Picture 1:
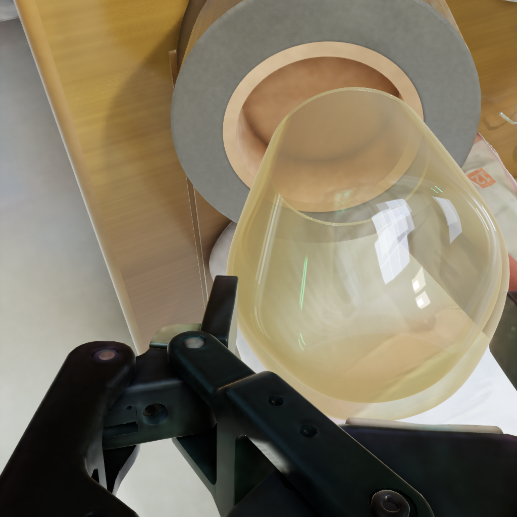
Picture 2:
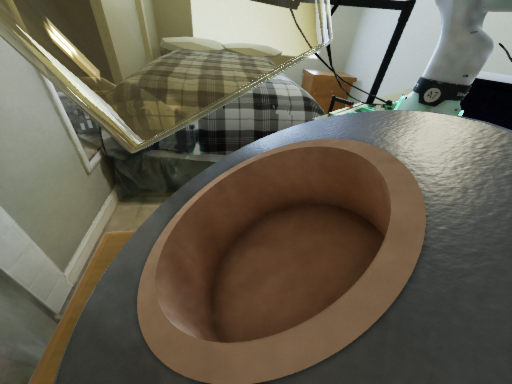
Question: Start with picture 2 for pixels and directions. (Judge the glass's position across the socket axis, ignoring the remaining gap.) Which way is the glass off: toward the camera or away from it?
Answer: Away from the camera, 12.1 mm.

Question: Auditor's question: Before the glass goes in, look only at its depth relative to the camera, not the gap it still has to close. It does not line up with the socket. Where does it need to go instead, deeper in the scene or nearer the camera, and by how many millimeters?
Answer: Nearer the camera, 12.1 mm

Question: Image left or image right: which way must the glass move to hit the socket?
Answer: Image left

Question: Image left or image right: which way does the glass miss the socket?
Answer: Image right

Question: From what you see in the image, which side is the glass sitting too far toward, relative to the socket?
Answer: The right

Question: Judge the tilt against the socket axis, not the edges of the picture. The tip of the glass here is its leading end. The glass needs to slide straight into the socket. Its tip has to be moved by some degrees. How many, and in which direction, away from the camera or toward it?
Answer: 4.1 degrees, away from the camera.
